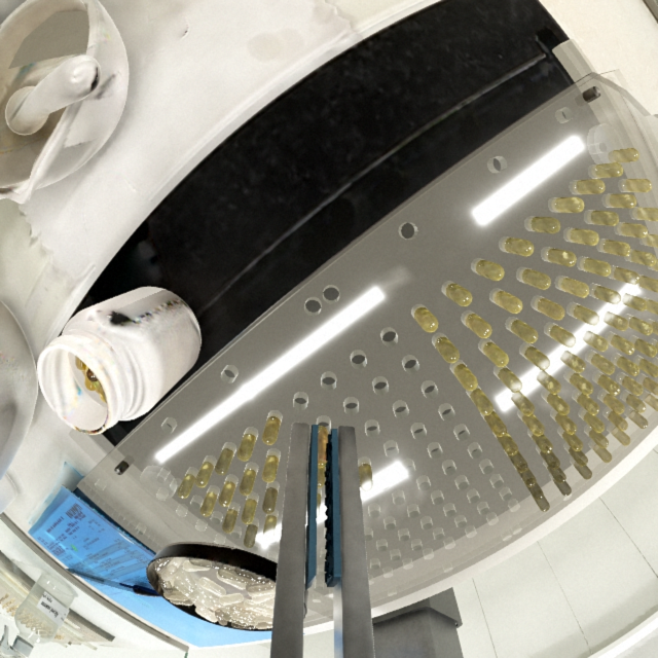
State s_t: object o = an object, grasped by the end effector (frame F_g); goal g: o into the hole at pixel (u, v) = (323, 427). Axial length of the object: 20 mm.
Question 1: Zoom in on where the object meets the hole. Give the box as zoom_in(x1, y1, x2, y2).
zoom_in(250, 380, 380, 510)
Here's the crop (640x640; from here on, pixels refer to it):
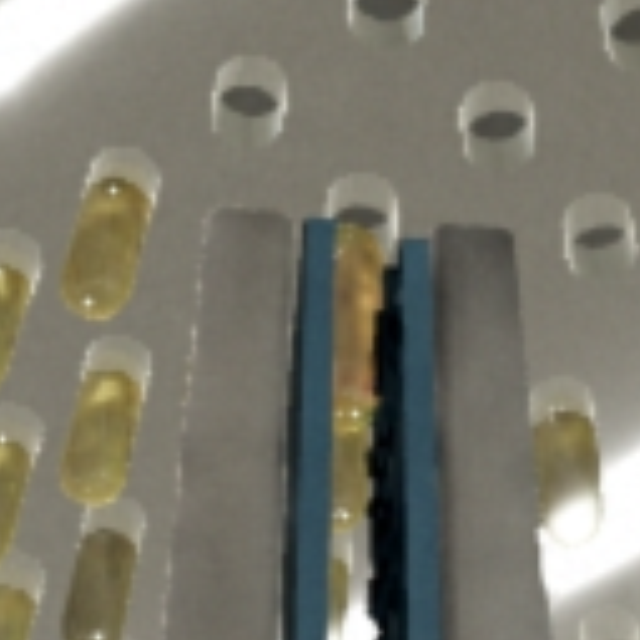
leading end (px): [348, 233]
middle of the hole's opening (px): [360, 234]
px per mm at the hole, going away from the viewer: 9.3
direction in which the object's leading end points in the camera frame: [0.02, -0.53, 0.85]
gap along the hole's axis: 8.4 mm
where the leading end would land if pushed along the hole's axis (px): [352, 179]
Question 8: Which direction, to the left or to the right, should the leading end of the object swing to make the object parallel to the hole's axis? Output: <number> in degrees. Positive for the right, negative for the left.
1
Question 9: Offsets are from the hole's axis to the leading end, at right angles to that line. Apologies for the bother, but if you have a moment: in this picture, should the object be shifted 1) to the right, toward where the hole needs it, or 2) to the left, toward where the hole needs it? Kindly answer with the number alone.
1
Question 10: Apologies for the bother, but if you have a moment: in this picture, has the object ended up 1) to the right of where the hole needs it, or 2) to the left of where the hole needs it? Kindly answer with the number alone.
2
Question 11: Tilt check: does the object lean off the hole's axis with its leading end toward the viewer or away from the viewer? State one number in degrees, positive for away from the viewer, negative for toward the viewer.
-14
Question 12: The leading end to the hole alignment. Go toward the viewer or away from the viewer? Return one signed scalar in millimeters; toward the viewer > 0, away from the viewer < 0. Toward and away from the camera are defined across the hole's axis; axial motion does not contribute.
-5.8
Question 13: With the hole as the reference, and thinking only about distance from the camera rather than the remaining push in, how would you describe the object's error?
Closer to the camera than the target
